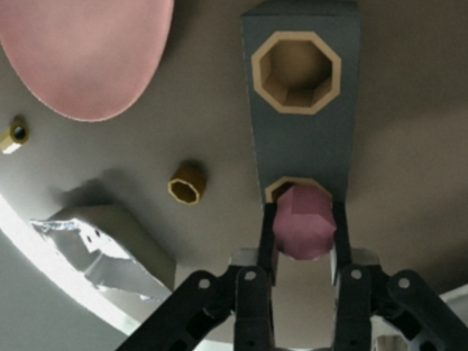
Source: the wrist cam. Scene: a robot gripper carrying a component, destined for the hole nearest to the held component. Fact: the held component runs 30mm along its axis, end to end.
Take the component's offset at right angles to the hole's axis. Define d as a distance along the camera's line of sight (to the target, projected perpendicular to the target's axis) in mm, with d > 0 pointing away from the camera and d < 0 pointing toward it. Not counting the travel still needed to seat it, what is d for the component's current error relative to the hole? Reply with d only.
-2.5
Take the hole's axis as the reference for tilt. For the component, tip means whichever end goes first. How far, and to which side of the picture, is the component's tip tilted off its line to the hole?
4.8° to the left
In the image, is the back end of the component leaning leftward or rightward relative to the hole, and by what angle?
Rightward, 4.8°
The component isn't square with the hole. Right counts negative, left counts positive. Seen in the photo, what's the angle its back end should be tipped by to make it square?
4.8°
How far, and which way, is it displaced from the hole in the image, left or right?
3.9 mm right
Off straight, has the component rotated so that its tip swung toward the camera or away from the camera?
Away from the camera
